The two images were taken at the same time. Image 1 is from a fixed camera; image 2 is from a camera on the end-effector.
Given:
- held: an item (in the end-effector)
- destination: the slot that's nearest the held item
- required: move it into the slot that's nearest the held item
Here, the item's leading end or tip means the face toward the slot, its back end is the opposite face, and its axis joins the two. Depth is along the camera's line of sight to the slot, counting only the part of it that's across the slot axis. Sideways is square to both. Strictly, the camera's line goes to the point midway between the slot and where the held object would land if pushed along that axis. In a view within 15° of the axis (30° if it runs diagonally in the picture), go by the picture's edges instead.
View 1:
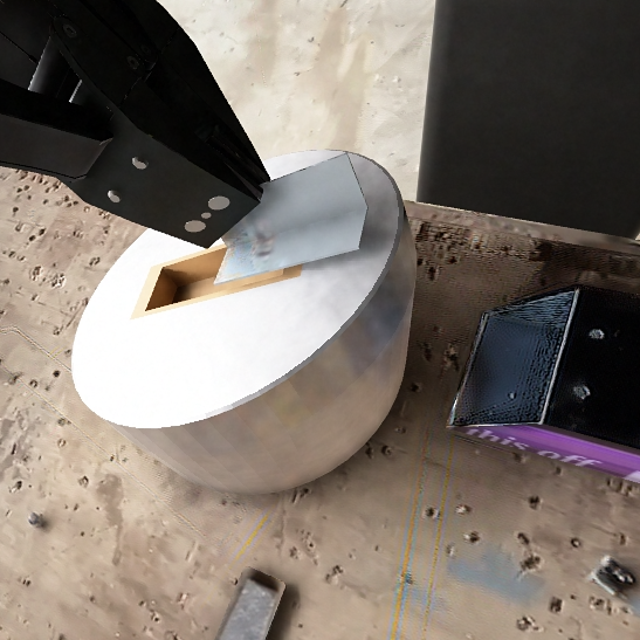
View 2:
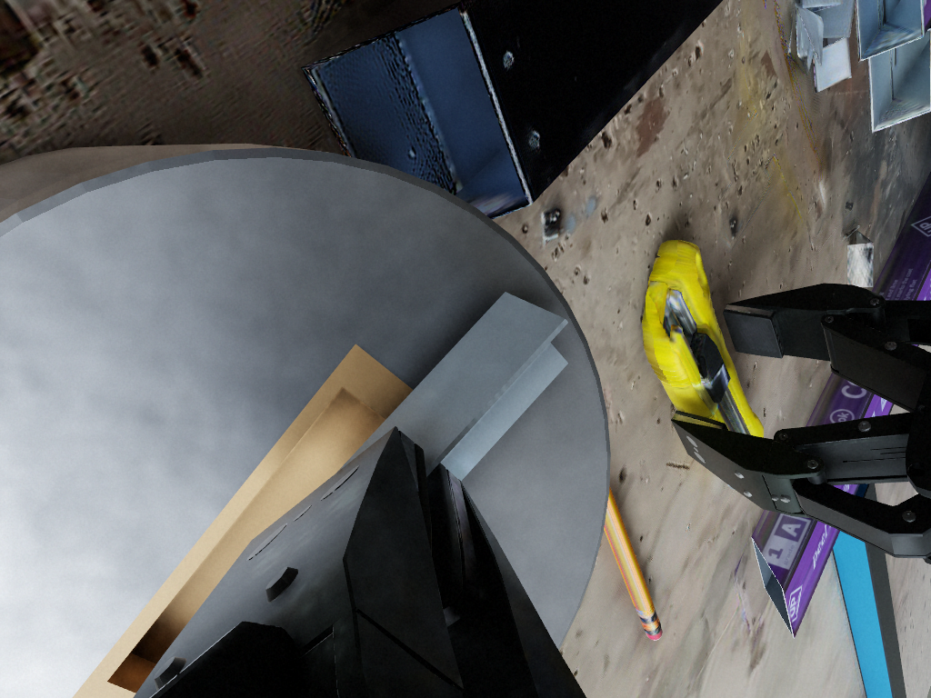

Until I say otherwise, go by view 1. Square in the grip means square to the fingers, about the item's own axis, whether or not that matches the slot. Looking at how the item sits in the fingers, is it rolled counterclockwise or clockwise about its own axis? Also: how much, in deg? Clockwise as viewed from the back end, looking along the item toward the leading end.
0 deg
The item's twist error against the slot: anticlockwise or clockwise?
The twist error is clockwise.
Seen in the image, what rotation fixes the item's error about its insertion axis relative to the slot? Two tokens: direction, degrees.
anticlockwise 4
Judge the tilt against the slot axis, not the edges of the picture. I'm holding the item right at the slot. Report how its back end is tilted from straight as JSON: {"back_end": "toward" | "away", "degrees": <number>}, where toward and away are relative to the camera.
{"back_end": "away", "degrees": 2}
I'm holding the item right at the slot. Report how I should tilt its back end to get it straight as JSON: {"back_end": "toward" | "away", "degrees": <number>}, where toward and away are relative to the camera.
{"back_end": "toward", "degrees": 2}
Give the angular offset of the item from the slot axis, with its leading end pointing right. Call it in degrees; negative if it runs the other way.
1
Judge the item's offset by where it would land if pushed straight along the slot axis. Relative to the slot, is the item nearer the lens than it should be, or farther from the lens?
Nearer
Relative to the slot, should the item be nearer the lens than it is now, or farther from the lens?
Farther
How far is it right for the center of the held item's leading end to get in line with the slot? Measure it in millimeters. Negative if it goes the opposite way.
-22.3
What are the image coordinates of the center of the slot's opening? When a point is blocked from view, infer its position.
(215, 270)
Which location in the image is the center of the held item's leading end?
(287, 249)
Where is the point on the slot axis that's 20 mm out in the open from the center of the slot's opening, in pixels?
(183, 221)
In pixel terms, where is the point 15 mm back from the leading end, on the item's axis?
(263, 206)
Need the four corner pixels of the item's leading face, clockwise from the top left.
(229, 249), (368, 207), (359, 248), (214, 285)
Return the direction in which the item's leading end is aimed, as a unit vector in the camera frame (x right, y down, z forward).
[0.49, 0.54, 0.68]
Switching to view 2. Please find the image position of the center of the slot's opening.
(286, 564)
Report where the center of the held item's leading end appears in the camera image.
(433, 439)
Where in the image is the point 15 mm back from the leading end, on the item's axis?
(476, 479)
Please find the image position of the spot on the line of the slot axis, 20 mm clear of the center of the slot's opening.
(327, 638)
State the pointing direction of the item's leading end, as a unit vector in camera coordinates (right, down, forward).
[-0.43, -0.27, 0.86]
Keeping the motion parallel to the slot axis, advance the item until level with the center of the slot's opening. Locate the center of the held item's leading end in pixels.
(424, 431)
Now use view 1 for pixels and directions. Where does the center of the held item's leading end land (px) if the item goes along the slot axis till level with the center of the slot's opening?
(292, 258)
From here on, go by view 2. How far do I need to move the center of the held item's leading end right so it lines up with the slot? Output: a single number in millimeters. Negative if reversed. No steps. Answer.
-28.7
